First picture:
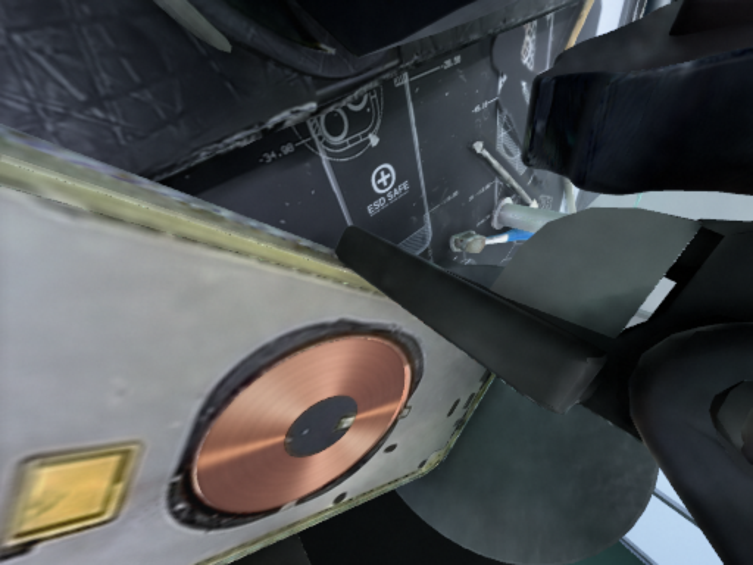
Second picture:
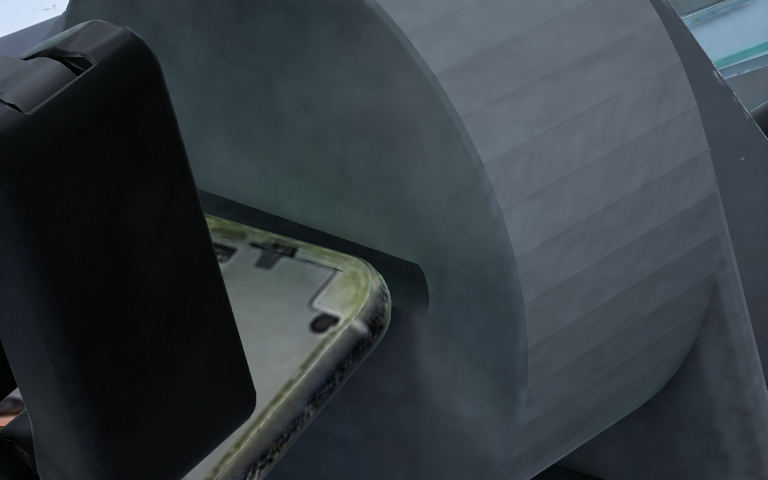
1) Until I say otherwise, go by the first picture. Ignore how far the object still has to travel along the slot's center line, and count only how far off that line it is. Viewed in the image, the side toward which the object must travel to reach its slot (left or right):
Left
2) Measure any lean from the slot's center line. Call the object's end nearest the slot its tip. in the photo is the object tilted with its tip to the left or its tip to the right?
right
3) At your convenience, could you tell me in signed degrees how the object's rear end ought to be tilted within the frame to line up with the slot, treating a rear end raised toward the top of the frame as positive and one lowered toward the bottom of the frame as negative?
-6°
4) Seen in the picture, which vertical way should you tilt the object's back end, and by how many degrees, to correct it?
Down, 6°
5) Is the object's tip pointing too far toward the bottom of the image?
Yes
